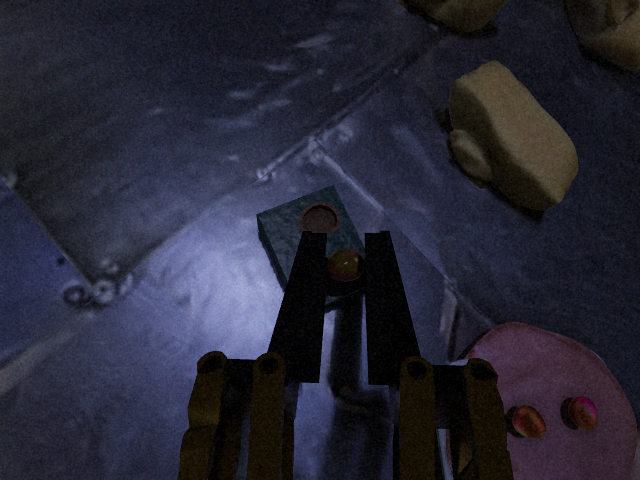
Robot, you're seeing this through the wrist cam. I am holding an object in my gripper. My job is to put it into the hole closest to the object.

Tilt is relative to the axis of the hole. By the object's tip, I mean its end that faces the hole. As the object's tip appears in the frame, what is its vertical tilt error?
Tip tilted down
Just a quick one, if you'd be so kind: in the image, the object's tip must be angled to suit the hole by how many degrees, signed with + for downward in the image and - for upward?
-6°
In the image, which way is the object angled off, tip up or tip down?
Tip down
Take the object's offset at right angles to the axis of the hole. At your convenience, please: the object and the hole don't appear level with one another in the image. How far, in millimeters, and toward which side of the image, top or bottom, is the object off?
Toward the bottom, 4.4 mm
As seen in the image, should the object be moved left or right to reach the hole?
Right
